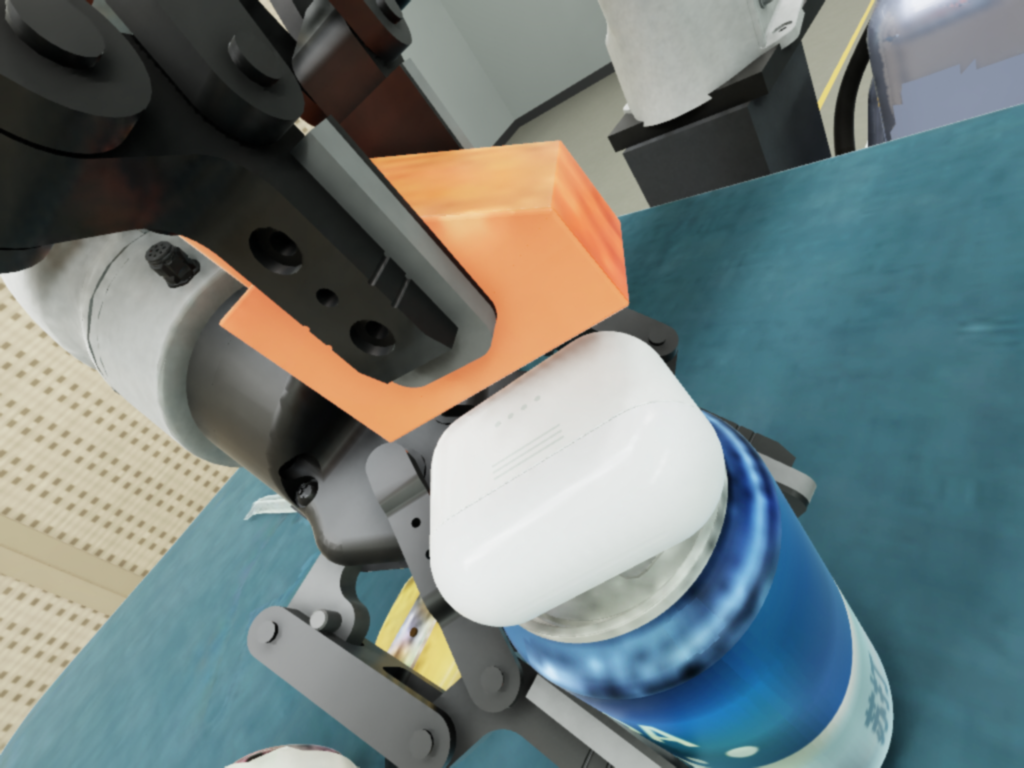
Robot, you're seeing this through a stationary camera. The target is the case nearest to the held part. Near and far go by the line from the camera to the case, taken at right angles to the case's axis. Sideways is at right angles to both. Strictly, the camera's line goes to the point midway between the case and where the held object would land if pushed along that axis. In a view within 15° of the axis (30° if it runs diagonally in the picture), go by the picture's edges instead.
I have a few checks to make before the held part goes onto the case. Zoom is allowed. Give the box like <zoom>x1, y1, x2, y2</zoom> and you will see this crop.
<zoom>390, 130, 1020, 760</zoom>
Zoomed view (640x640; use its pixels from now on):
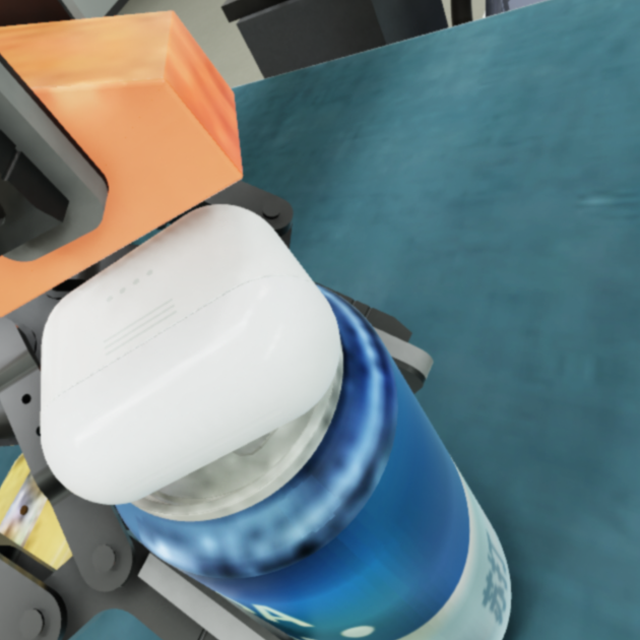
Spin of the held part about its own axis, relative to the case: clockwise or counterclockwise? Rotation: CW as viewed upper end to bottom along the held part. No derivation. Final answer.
clockwise
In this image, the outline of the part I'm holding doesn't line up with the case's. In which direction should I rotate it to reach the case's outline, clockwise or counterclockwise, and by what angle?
Counterclockwise, 17°.
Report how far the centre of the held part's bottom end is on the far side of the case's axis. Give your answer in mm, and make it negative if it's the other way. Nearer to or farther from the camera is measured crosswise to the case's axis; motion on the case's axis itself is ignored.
24.0
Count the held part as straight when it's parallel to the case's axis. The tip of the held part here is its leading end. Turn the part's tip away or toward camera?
away
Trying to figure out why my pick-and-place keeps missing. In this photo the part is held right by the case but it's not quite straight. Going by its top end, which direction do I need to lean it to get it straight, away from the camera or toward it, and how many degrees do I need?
Toward the camera, 3°
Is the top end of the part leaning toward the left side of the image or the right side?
Left side
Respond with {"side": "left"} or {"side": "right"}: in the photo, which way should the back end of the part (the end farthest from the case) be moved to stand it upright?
{"side": "right"}
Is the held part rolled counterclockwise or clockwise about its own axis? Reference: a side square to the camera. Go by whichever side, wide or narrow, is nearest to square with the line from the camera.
clockwise
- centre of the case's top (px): (134, 307)
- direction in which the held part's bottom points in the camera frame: [0.66, 0.59, 0.47]
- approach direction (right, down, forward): [0.58, 0.63, 0.52]
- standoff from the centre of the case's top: 4.2 mm
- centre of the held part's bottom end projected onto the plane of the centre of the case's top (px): (123, 225)
